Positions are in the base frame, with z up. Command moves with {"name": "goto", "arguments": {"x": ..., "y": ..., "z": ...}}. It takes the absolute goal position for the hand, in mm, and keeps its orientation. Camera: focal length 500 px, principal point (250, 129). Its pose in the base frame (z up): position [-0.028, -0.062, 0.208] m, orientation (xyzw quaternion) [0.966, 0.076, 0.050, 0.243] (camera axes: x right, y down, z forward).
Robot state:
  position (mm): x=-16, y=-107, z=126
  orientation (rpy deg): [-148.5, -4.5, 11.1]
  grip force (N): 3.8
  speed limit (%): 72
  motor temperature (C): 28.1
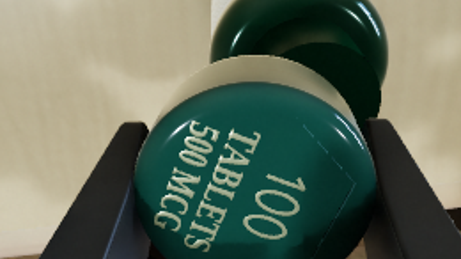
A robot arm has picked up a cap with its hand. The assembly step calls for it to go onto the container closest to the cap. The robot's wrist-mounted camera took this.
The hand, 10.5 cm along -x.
{"name": "goto", "arguments": {"x": -121, "y": -107, "z": 126}}
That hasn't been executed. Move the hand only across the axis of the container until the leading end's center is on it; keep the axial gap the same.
{"name": "goto", "arguments": {"x": 0, "y": -105, "z": 126}}
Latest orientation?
[-148.5, -4.5, 11.1]
